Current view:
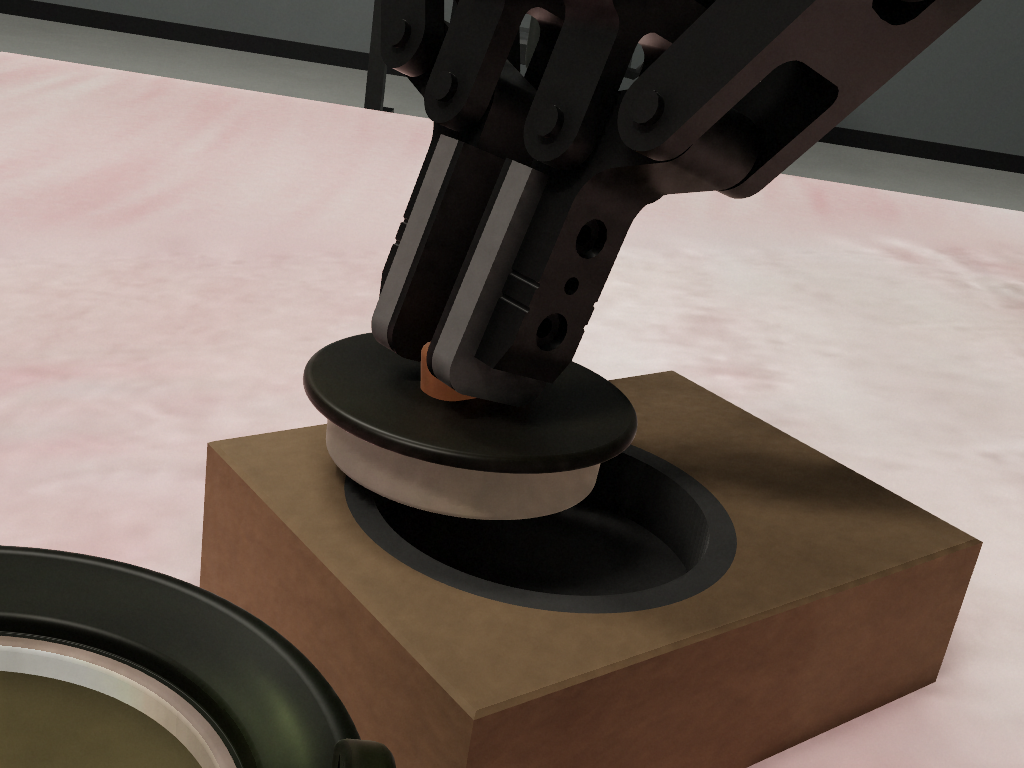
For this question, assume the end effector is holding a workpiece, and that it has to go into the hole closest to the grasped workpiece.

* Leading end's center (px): [461, 456]
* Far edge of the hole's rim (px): [547, 432]
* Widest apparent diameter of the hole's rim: 341 px
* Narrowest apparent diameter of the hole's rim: 158 px
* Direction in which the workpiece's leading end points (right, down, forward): [-0.16, 0.92, 0.35]
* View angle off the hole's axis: 63 degrees
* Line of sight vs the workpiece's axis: 66 degrees
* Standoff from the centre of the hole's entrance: 3.5 mm
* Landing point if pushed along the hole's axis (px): [459, 473]
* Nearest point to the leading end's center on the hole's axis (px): [544, 483]

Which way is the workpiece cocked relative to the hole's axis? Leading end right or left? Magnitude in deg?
Left, 1 degree

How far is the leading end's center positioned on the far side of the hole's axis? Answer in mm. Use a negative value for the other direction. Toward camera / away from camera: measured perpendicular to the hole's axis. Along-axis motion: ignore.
+5.5

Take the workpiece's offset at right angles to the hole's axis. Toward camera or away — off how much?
5.5 mm away from the camera.

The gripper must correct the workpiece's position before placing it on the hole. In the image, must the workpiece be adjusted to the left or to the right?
To the right

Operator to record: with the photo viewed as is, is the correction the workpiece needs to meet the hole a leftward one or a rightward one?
Rightward

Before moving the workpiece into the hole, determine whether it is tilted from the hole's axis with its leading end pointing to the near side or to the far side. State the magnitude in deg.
Near side, 2 degrees

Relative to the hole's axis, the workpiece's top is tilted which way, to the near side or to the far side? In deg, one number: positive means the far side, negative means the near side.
+2
